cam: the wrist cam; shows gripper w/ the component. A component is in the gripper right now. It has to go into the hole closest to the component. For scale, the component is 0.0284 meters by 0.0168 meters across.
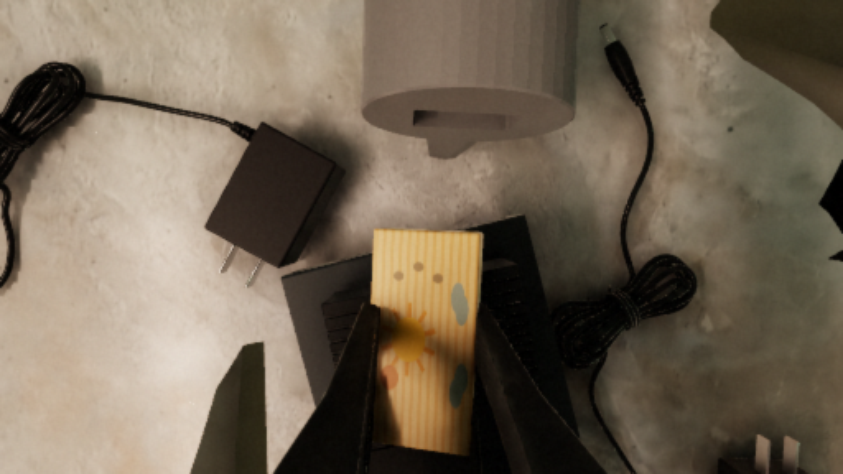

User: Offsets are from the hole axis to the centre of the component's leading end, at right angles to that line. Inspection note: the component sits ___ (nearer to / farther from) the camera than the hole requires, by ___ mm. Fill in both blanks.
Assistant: Nearer to, 4.6 mm
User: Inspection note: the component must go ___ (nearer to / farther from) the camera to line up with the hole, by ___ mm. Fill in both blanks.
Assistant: Farther from, 4.6 mm
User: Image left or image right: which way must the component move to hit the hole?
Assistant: Image right
